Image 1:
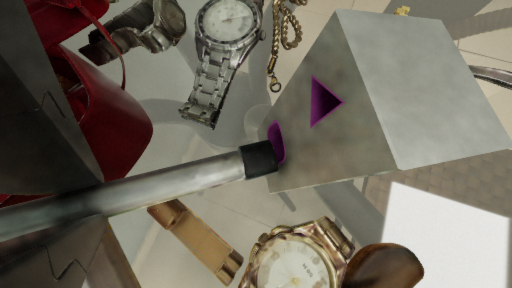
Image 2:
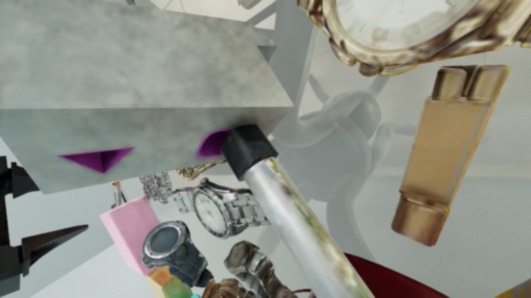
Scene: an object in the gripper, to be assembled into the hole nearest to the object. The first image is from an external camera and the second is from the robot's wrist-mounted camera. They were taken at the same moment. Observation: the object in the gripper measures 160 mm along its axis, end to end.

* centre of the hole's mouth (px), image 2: x=221, y=143
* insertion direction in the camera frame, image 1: [0.95, -0.11, 0.28]
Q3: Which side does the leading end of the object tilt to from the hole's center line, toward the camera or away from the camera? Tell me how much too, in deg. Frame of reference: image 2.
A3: away, 2 degrees
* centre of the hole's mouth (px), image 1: x=275, y=143
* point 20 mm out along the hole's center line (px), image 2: x=243, y=193
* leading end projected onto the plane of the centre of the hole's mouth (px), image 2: x=237, y=135
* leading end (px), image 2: x=238, y=136
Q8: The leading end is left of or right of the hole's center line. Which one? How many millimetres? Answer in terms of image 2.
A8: right, 6.4 mm
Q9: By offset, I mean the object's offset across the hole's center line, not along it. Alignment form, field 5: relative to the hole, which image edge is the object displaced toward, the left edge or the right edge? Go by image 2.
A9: Right edge
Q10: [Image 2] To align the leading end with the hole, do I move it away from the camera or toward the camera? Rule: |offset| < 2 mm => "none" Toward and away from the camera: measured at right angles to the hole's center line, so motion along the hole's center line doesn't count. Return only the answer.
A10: none
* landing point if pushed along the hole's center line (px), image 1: x=273, y=155
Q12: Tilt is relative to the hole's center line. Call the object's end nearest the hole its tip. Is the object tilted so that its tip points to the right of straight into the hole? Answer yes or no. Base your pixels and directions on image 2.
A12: no
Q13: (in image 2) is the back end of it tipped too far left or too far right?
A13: right
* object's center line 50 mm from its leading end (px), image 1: x=151, y=188
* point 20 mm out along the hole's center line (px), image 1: x=228, y=149
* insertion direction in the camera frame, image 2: [-0.43, -0.83, 0.34]
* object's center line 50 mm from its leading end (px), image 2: x=328, y=271
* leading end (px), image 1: x=272, y=156
